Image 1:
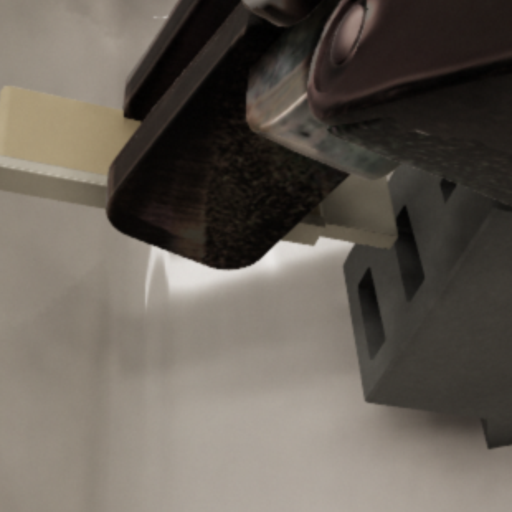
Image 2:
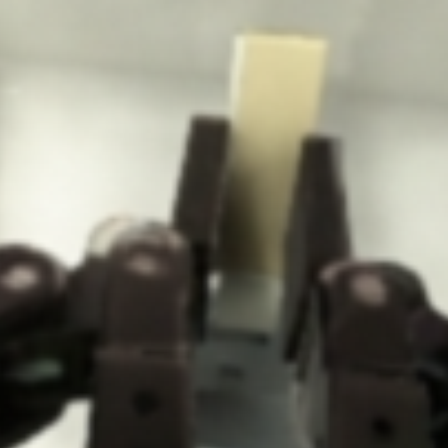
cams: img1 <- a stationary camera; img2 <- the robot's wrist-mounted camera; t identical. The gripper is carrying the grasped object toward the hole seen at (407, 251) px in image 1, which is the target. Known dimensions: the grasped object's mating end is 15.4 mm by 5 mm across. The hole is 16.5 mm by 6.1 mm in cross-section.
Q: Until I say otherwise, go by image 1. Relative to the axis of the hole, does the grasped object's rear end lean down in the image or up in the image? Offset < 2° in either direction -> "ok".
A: ok
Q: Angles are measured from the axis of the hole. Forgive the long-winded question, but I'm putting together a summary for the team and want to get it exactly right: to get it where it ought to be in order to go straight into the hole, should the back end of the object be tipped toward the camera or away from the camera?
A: Away
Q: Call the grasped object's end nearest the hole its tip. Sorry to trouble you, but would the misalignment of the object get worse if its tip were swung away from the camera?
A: Yes
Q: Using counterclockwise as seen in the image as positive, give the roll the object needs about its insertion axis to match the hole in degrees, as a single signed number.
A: 4.3
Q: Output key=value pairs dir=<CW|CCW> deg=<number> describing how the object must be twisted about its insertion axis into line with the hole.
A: dir=CCW deg=4.3
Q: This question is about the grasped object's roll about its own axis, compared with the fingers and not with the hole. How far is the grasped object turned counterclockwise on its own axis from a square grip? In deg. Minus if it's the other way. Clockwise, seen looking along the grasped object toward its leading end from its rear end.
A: -0.5
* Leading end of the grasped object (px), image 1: (388, 212)
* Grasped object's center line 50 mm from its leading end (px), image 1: (41, 144)
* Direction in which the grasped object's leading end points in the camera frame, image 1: [0.93, 0.13, 0.35]
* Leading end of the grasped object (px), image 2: (245, 327)
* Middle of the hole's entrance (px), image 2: (226, 335)
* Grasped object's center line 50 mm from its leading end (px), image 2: (276, 68)
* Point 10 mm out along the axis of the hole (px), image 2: (233, 290)
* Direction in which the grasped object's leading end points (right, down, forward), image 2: [-0.05, 0.86, 0.51]
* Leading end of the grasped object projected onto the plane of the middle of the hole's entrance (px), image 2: (242, 347)
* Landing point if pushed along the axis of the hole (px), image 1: (416, 218)
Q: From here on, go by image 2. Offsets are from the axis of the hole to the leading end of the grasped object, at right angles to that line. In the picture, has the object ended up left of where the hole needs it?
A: No
